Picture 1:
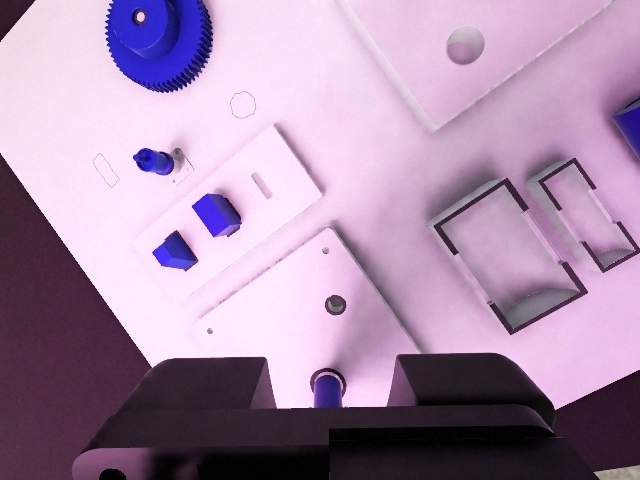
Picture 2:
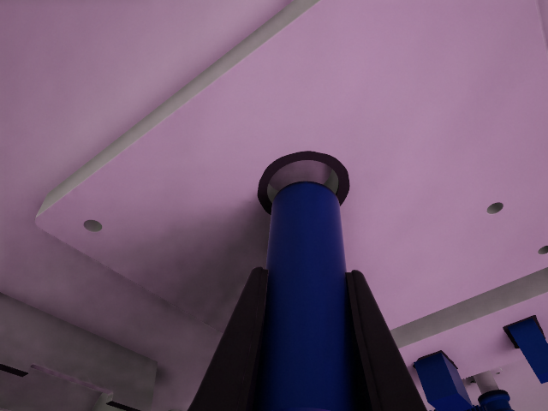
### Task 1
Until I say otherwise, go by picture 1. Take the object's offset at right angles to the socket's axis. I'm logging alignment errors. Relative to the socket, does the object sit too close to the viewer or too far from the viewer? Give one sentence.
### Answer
It sits too close to the viewer.
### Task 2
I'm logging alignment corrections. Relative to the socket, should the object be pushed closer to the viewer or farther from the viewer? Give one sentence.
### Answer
It should be pushed farther from the viewer.
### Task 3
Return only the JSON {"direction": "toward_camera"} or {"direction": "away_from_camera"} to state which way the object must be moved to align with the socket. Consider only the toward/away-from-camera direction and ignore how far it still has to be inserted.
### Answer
{"direction": "away_from_camera"}
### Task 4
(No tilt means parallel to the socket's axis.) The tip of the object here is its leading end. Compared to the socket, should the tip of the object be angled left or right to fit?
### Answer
Right.
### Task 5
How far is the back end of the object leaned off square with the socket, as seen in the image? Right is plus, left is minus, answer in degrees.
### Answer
9°
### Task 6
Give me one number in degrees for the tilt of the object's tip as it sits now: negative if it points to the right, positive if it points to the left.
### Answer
+9°
